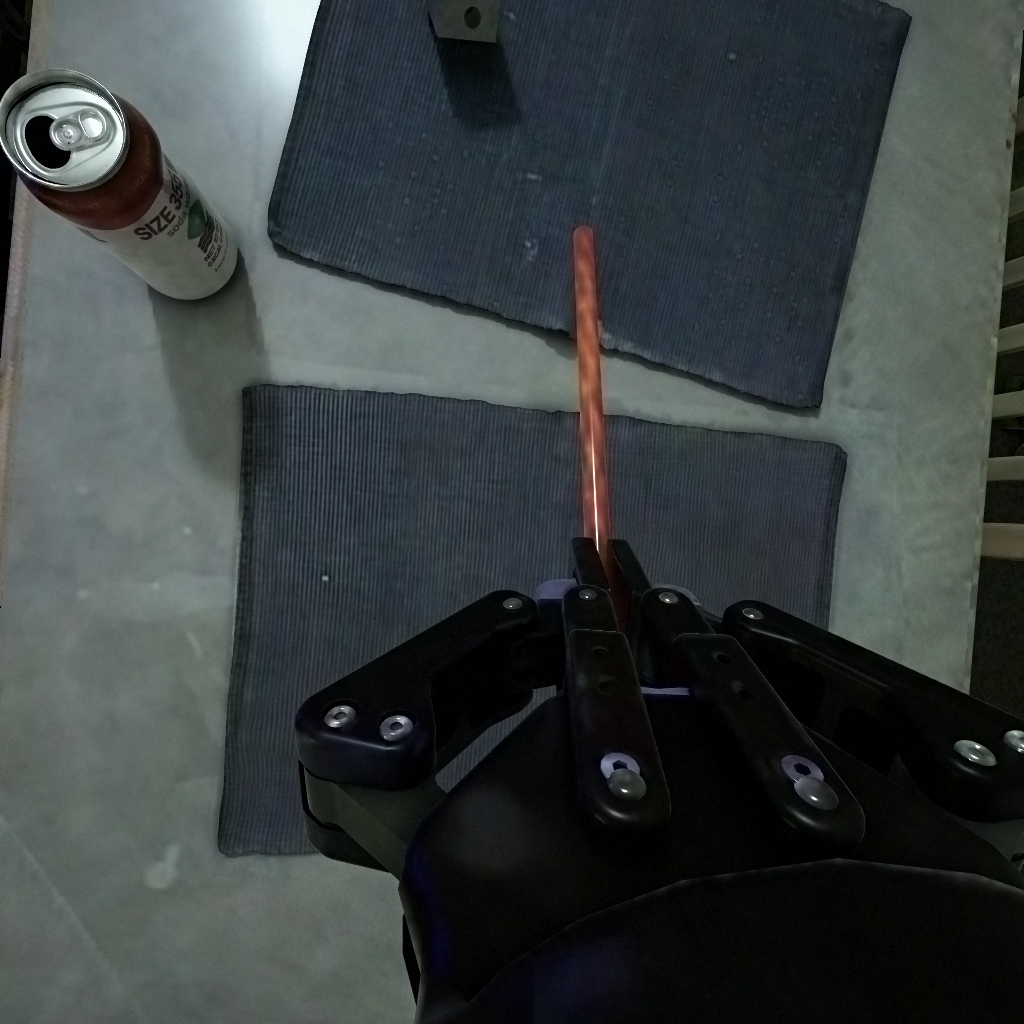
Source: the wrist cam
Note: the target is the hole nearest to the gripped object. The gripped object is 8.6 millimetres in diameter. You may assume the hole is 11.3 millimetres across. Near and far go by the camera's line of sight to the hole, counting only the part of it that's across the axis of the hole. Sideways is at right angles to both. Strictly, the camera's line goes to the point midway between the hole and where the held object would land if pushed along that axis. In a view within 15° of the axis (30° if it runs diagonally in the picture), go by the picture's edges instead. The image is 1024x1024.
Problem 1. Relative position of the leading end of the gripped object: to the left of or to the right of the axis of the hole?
right
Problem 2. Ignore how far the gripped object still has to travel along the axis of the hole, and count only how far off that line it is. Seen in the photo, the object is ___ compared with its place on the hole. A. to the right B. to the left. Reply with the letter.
A
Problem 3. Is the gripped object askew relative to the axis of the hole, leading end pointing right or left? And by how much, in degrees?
14° right
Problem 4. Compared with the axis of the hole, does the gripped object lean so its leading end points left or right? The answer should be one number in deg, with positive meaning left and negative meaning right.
-14
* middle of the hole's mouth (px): (472, 17)
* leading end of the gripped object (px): (583, 233)
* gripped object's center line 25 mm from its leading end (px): (584, 272)
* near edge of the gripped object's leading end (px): (579, 226)
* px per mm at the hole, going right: 1.7
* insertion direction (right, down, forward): [-0.23, -0.87, 0.44]
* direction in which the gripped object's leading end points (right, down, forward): [0.03, -0.91, 0.42]
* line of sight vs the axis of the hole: 22°
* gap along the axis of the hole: 228.3 mm
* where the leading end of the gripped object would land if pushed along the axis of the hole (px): (481, 9)
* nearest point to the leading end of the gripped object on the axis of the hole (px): (569, 243)
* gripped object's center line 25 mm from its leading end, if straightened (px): (599, 270)
